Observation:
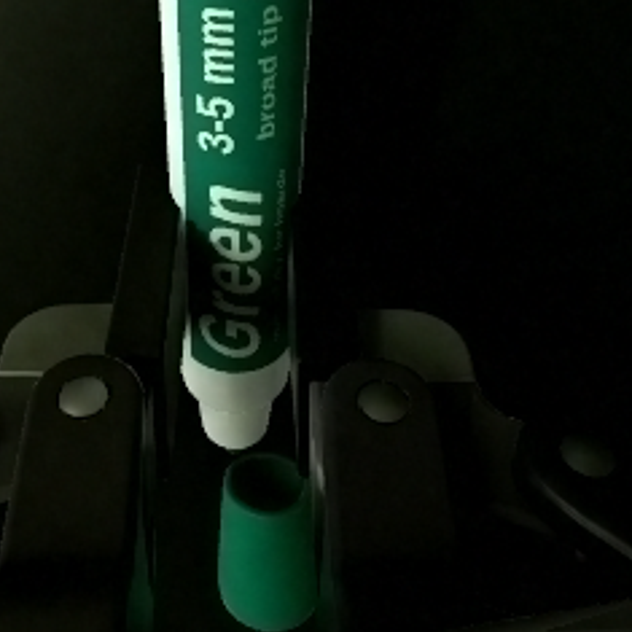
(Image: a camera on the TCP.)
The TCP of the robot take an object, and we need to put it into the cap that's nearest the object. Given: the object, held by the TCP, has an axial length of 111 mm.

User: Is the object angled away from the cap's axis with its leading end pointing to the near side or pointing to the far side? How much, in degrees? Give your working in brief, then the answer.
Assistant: If it were straight, the object would be seen about 51° from end-on
It's seen about 33° from end-on
Its tail end leans 51 - 33 = 18° to the near side, so its leading end points to the far side
Final answer: far side, 18°

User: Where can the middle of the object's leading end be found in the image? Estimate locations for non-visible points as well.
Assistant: (235, 446)

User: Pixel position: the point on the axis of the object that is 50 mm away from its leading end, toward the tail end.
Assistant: (234, 237)

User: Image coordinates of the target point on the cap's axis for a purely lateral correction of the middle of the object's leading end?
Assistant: (267, 447)

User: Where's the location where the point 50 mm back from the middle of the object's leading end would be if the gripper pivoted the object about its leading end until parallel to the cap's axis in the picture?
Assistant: (234, 180)

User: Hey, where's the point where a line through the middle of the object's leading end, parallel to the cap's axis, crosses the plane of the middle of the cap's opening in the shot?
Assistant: (235, 480)
